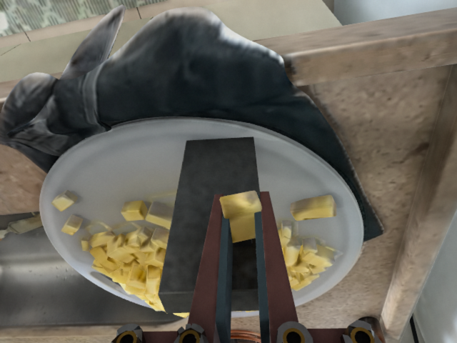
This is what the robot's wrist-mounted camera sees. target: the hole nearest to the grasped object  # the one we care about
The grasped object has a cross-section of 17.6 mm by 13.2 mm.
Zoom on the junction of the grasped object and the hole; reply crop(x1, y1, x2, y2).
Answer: crop(150, 160, 290, 300)
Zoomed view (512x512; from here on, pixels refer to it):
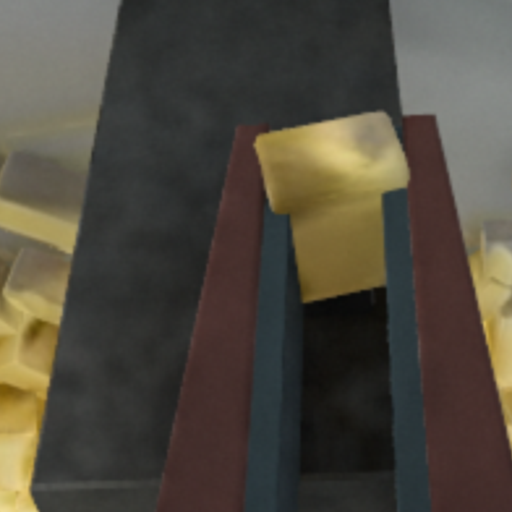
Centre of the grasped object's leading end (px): [337, 256]
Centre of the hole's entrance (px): [293, 266]
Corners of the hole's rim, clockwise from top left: [219, 221], [368, 214], [375, 314], [213, 321]
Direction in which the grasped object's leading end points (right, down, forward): [0.06, 0.76, 0.65]
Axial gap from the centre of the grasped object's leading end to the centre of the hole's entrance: 7 mm
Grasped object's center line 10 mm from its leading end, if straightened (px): [334, 207]
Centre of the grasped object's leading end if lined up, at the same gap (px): [290, 232]
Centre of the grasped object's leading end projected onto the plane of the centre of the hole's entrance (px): [339, 290]
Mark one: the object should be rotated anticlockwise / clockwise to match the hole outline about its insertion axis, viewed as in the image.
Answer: clockwise
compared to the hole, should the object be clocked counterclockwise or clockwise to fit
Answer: clockwise
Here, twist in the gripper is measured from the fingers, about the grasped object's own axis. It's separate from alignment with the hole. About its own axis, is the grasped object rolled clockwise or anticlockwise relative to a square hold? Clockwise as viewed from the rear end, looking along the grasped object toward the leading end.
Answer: Anticlockwise
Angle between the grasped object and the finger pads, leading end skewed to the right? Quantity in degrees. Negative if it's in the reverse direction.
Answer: -2.0
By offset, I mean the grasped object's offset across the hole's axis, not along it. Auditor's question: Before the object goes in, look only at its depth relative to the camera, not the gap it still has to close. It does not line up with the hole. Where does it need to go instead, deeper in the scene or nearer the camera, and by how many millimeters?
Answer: Deeper in the scene, 5 mm
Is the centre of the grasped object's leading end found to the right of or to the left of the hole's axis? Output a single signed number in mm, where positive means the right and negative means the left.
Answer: +6
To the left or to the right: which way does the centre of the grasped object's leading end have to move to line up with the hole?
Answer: Left
